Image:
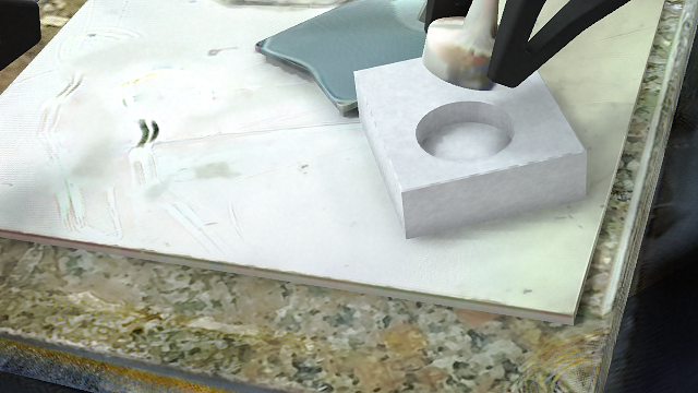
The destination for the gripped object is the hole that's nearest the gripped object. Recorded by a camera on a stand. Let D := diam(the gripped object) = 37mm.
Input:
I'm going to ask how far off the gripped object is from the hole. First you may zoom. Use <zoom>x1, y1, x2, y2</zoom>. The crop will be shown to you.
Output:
<zoom>350, 0, 630, 280</zoom>
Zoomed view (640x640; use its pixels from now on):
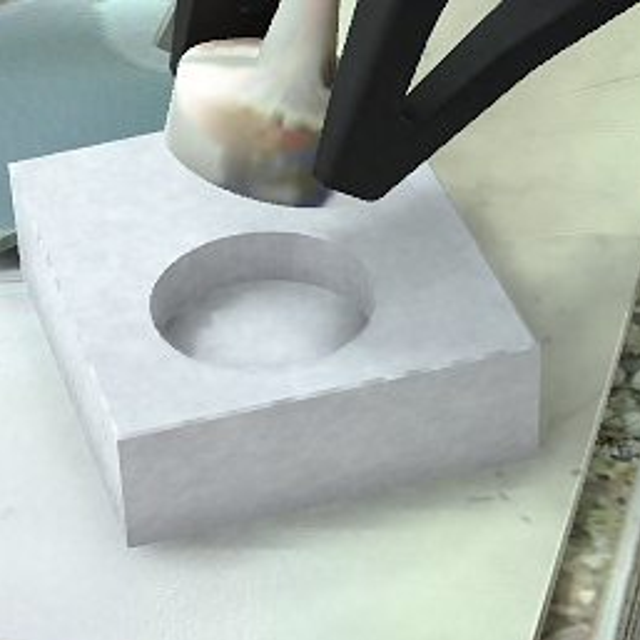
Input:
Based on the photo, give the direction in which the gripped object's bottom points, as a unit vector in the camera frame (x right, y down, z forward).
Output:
[-0.17, 0.84, 0.51]
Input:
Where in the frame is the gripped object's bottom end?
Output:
(274, 158)
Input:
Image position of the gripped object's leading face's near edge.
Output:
(282, 209)
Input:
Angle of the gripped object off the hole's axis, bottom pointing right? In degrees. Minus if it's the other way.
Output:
-15
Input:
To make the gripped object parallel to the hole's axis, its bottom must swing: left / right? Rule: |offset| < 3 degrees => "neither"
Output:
Right
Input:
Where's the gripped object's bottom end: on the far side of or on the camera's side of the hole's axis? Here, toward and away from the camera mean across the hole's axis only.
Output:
Far side
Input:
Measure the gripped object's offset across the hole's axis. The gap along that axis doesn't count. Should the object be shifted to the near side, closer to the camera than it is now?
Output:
Yes
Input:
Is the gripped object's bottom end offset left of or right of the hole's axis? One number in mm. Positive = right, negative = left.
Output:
3
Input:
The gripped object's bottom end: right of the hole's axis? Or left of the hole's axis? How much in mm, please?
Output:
3 mm right
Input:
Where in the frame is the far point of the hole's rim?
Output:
(259, 231)
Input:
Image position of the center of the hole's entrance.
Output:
(262, 299)
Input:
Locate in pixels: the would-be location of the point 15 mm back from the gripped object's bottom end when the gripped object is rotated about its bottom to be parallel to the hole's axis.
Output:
(270, 81)
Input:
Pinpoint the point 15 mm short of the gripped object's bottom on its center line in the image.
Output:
(294, 75)
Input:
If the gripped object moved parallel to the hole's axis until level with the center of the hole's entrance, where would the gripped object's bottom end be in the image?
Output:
(281, 289)
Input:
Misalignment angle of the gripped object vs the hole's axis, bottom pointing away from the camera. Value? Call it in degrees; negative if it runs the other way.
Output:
-10
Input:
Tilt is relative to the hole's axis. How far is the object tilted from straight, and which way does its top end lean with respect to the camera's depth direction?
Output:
10 degrees, top end away from the camera
